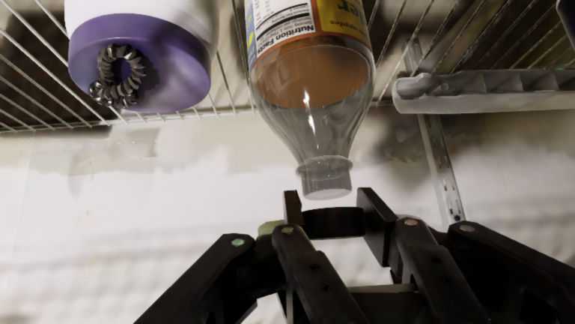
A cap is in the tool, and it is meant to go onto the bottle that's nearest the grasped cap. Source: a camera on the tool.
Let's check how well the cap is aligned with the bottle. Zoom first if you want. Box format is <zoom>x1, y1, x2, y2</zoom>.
<zoom>280, 140, 400, 260</zoom>
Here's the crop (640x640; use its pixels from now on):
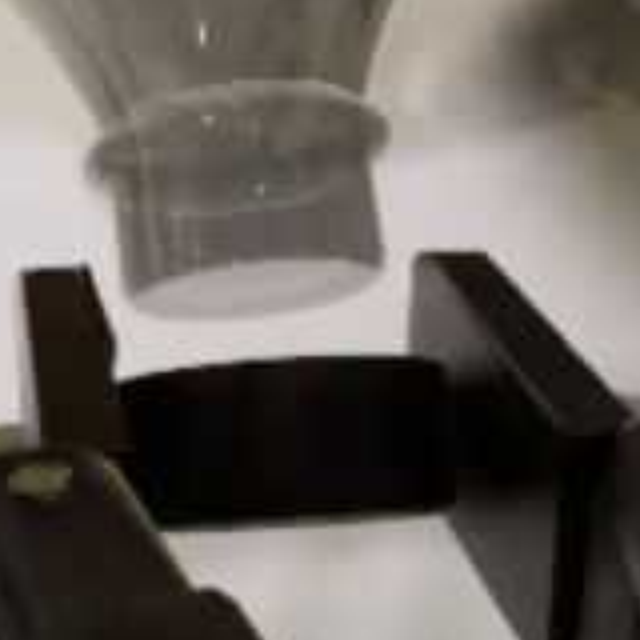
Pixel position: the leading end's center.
[273, 377]
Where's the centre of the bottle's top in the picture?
[253, 293]
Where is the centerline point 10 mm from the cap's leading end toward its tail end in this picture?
[284, 491]
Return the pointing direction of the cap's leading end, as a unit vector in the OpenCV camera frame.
[-0.06, -0.96, 0.26]
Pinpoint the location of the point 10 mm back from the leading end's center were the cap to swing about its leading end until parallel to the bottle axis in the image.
[287, 490]
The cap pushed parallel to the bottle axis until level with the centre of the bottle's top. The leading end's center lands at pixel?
[262, 284]
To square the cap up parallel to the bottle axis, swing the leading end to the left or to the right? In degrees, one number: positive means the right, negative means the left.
-2
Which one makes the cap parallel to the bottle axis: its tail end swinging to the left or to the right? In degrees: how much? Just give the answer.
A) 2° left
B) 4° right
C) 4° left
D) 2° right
D
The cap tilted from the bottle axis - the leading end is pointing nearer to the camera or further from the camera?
nearer
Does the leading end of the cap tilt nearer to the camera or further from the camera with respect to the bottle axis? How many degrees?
4° nearer
